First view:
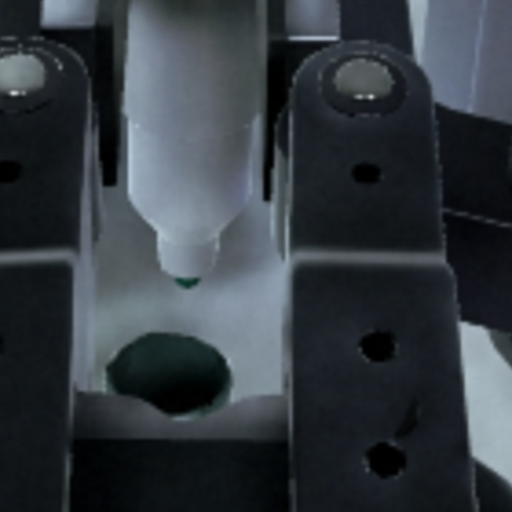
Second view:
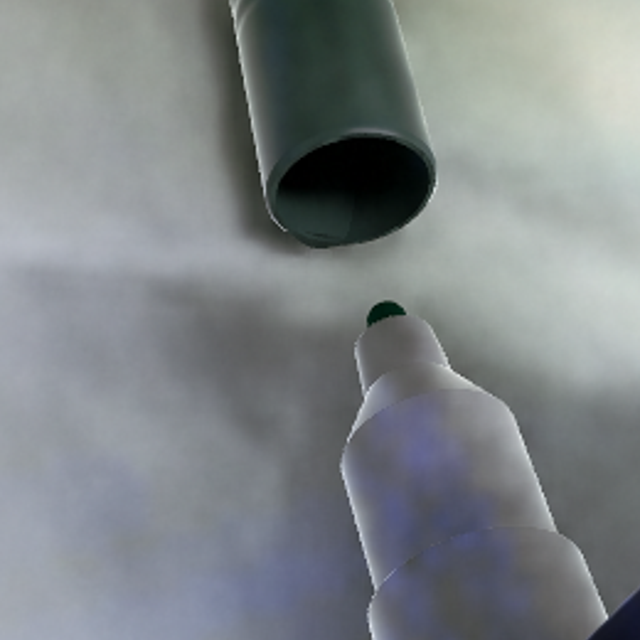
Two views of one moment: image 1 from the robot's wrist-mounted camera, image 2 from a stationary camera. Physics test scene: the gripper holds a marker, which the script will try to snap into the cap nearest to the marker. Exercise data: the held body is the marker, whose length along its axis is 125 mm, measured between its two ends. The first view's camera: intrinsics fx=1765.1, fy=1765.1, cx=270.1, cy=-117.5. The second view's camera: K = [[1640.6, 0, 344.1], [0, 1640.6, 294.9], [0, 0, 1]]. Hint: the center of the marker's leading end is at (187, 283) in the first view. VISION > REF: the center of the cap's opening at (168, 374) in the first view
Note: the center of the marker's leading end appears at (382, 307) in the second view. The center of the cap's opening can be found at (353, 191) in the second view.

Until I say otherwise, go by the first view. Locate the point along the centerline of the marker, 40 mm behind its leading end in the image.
(193, 27)
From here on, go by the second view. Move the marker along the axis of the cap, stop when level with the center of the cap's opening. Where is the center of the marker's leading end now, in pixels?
(351, 169)
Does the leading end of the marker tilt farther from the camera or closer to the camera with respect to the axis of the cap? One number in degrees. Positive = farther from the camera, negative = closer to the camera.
4
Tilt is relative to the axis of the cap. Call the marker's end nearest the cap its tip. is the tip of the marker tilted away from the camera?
yes
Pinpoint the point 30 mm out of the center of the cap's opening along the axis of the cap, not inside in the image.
(410, 451)
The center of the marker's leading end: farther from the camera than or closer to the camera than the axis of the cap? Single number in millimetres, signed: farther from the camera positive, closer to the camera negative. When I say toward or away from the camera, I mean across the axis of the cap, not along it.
-3.2
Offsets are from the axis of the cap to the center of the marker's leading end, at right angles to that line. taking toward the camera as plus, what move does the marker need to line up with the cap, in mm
-3.2 mm
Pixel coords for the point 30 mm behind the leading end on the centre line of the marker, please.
(475, 589)
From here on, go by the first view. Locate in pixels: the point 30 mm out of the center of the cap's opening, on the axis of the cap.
(170, 186)
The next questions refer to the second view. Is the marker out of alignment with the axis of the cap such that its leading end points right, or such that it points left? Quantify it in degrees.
left, 4°
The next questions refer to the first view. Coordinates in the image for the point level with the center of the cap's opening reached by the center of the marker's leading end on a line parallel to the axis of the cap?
(185, 386)
